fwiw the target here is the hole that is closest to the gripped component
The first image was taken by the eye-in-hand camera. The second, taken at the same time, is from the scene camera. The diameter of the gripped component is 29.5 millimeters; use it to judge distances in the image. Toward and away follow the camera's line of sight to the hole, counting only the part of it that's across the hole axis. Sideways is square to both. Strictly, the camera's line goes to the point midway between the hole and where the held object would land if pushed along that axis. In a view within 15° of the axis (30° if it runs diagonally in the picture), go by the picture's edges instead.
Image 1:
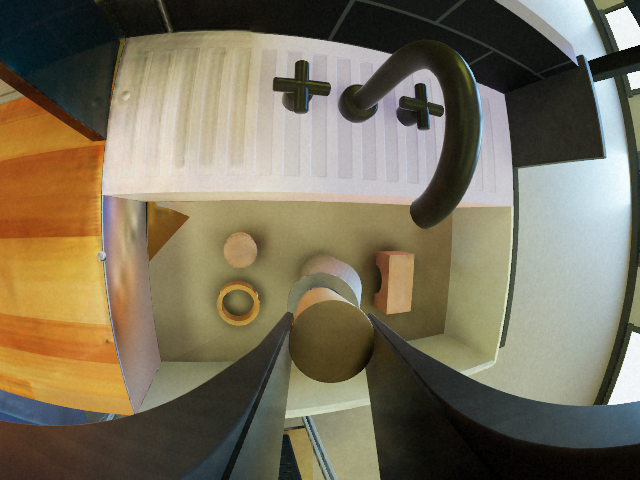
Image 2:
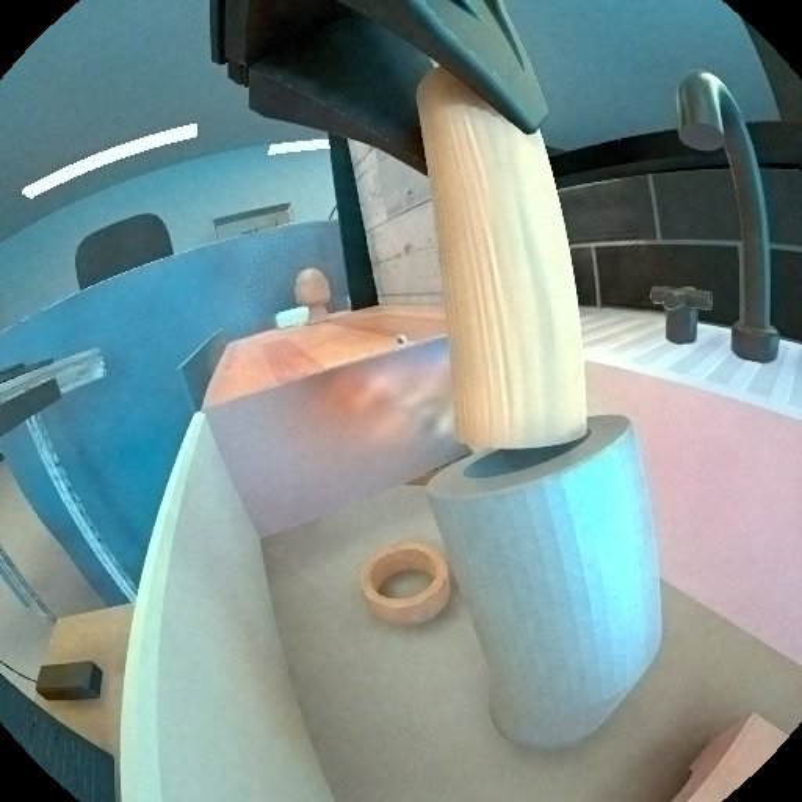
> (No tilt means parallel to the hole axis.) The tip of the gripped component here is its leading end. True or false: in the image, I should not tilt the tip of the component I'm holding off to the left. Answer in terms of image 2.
True

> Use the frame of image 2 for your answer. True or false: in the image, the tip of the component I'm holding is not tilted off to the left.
False

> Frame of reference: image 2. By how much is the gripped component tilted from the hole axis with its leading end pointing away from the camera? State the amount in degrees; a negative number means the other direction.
+2.8

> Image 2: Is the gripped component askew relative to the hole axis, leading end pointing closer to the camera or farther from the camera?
Farther
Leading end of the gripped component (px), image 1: (320, 310)
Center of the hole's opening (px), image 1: (322, 308)
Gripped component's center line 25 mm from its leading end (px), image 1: (322, 315)
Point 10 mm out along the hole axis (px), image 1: (319, 313)
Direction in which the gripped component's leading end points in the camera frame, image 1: [-0.04, 0.12, 0.99]
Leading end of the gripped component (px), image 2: (521, 433)
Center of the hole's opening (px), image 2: (526, 451)
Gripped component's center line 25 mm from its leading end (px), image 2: (512, 320)
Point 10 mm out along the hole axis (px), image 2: (513, 408)
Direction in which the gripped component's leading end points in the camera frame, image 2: [0.09, 0.99, 0.08]
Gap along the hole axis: 4.2 mm
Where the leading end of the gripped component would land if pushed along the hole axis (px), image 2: (526, 450)
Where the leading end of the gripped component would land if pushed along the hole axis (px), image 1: (321, 308)

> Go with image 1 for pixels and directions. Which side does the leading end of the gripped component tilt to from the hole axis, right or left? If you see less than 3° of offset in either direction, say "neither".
Left

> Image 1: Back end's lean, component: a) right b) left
a
